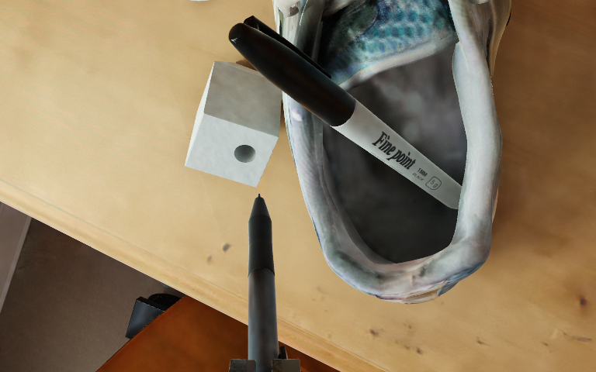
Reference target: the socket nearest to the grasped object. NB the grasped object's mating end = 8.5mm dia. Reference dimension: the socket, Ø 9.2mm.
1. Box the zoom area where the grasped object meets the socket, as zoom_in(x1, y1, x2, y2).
zoom_in(180, 110, 320, 250)
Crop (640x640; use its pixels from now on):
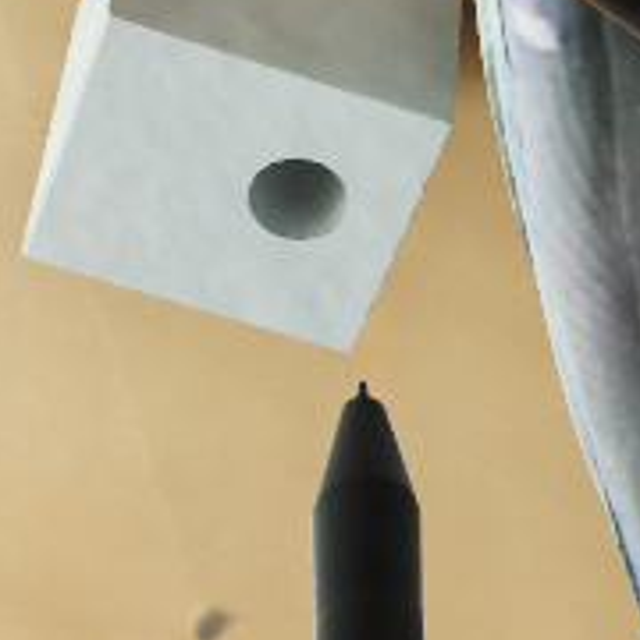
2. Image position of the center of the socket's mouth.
[297, 199]
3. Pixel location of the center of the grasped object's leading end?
[362, 382]
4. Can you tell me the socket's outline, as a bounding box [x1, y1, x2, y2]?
[247, 158, 348, 240]
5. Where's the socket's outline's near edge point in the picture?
[301, 158]
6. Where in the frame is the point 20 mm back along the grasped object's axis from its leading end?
[369, 517]
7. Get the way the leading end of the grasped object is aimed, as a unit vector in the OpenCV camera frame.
[-0.08, -0.54, 0.84]
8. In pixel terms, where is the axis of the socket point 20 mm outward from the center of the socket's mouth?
[281, 337]
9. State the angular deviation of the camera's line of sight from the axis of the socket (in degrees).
36
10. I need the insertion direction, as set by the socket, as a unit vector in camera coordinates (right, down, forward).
[0.01, -0.63, 0.78]
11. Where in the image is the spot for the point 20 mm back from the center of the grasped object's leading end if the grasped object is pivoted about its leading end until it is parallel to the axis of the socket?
[348, 537]
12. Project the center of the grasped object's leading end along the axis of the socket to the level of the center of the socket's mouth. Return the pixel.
[373, 254]
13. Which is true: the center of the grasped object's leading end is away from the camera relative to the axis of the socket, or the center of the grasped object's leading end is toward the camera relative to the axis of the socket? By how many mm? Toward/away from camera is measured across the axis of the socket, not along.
5 mm away
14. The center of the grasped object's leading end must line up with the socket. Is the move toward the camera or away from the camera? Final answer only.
toward
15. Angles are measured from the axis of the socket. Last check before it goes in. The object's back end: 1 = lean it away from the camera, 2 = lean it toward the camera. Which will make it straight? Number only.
1
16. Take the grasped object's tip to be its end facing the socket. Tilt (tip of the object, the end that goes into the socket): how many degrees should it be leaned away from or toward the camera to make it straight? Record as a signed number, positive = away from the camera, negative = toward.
-6°
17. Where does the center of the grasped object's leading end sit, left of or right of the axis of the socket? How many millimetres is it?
7 mm right
